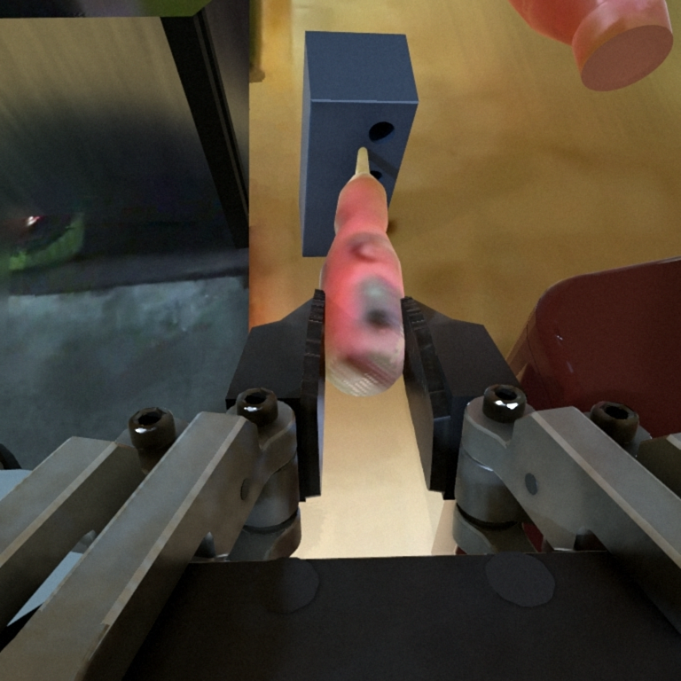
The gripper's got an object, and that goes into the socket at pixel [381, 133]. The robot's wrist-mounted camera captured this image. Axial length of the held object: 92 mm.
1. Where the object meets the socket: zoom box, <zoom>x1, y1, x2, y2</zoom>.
<zoom>310, 100, 450, 240</zoom>
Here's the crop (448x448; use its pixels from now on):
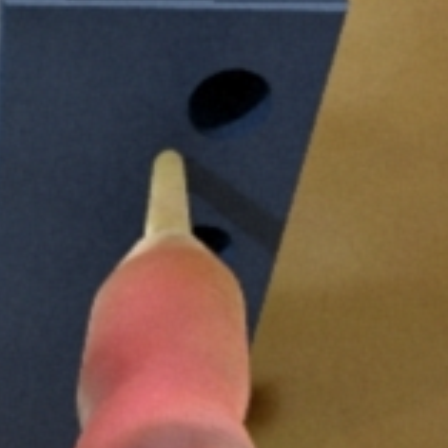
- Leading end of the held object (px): x=168, y=165
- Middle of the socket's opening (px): x=230, y=105
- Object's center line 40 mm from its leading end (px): x=173, y=415
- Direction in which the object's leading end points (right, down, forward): [0.01, -0.79, 0.62]
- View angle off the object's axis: 32°
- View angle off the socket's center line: 46°
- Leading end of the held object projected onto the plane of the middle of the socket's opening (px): x=166, y=154
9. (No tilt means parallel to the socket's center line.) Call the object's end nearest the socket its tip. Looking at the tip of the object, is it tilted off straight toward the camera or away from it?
Away
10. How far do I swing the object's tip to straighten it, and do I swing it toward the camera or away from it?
15°, toward the camera
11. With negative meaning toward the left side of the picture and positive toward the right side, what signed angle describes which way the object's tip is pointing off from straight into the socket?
+3°
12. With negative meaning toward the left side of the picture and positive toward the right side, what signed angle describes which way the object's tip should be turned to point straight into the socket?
-3°
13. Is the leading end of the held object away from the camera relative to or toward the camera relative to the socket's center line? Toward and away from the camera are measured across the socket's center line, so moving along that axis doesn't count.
Away
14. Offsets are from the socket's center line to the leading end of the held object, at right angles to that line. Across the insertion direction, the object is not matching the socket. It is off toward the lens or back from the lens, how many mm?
Back from the lens, 5 mm.
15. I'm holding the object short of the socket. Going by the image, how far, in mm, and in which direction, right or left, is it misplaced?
7 mm, left
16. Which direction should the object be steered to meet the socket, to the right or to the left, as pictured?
It should be steered to the right.
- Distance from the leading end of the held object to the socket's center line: 9 mm
